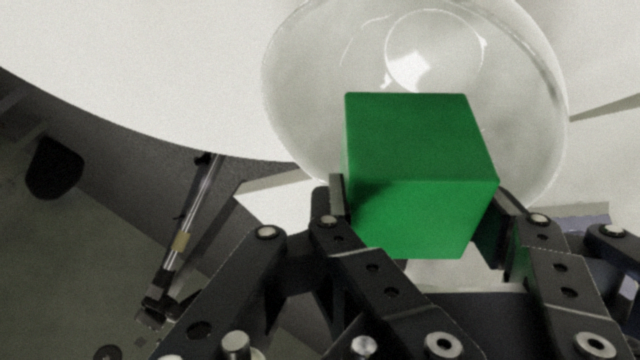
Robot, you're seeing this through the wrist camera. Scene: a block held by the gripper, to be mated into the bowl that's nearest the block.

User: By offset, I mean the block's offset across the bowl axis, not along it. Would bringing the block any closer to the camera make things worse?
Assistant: Yes
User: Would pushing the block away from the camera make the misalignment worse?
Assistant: No
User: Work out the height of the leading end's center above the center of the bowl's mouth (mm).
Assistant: 15 mm
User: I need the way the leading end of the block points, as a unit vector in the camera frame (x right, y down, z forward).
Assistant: [0.01, -0.74, 0.67]
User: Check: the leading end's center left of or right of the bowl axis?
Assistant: right
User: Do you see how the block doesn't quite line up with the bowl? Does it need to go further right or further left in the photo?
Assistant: It needs to go further left.
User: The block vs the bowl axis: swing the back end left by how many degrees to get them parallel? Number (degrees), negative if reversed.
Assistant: 23
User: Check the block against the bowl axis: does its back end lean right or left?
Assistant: right
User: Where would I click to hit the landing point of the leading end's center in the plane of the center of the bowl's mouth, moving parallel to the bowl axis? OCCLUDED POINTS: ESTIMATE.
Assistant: (405, 115)
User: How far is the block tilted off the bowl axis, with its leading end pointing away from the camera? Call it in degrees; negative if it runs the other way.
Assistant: 10
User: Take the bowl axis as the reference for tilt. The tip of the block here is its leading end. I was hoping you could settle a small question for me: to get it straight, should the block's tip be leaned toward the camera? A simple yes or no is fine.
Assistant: Yes
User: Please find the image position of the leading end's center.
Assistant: (396, 136)
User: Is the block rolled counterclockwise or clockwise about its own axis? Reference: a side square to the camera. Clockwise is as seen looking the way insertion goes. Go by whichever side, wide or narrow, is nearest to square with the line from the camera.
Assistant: clockwise
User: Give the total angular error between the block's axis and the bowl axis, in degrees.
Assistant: 25°
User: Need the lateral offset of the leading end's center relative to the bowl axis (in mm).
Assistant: 16 mm
